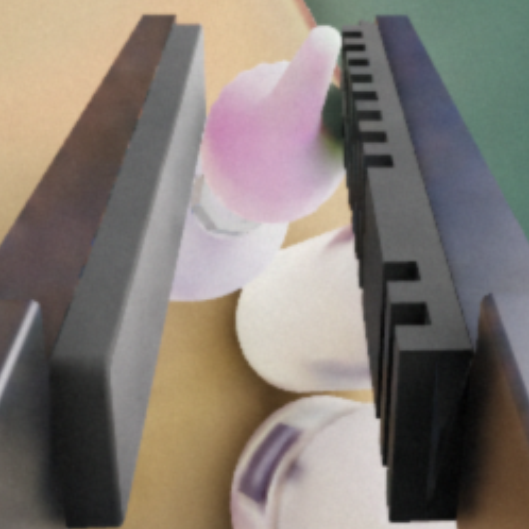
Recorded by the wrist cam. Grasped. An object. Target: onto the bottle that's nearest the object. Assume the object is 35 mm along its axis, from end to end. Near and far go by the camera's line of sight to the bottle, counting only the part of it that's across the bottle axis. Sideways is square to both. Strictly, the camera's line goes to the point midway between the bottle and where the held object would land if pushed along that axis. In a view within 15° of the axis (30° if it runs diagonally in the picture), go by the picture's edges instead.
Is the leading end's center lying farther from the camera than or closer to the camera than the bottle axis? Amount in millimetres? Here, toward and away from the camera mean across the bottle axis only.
8.0 mm closer

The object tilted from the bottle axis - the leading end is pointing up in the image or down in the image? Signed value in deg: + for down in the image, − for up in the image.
+10.7

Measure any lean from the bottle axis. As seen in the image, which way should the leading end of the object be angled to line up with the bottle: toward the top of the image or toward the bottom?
top

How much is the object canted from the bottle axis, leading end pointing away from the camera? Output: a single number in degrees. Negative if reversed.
+7.6

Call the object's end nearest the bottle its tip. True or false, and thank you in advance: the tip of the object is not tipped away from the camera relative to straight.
False

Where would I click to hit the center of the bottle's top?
[237, 194]

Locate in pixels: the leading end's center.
[270, 155]

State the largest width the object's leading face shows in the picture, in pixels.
141

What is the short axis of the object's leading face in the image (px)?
136

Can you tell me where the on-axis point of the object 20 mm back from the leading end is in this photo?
[294, 98]

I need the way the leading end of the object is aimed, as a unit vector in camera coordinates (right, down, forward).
[-0.18, 0.38, 0.91]

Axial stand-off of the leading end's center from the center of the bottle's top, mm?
42.8 mm

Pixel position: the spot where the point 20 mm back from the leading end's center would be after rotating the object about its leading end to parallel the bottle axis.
[334, 122]

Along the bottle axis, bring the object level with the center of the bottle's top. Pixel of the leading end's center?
[186, 198]

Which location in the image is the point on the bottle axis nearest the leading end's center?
[336, 150]
